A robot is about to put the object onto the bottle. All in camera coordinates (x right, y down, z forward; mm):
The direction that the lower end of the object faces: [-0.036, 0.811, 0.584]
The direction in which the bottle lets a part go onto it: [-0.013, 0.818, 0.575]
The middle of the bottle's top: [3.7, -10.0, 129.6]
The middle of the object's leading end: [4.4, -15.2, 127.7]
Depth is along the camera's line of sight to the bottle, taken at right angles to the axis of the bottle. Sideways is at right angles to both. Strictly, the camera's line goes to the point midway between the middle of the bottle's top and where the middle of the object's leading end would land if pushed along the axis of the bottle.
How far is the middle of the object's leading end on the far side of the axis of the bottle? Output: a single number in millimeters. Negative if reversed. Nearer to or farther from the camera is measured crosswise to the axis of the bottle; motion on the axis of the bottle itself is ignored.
1
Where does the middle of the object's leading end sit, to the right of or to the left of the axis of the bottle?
Right
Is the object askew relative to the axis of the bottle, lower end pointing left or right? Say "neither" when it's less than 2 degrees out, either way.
neither
